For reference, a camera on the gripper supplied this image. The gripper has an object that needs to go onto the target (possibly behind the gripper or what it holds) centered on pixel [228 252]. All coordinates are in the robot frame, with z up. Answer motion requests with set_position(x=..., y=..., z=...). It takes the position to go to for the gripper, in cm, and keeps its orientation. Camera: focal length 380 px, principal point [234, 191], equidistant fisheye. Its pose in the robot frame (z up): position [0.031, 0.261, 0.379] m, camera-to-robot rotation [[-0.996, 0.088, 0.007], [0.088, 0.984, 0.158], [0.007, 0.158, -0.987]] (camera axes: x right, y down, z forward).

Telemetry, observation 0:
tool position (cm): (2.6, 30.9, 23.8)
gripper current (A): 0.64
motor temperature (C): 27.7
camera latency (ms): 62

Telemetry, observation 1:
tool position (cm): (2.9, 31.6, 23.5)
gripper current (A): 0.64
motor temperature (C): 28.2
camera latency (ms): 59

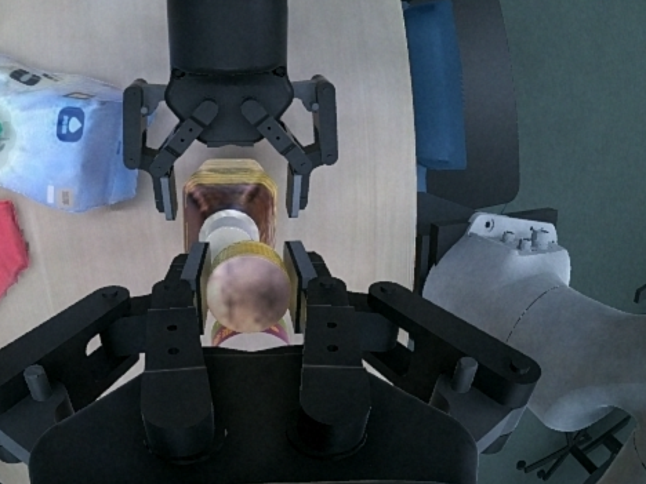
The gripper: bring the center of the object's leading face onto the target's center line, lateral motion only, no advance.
set_position(x=3.7, y=31.2, z=23.5)

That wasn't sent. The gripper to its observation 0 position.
set_position(x=2.6, y=30.9, z=23.8)
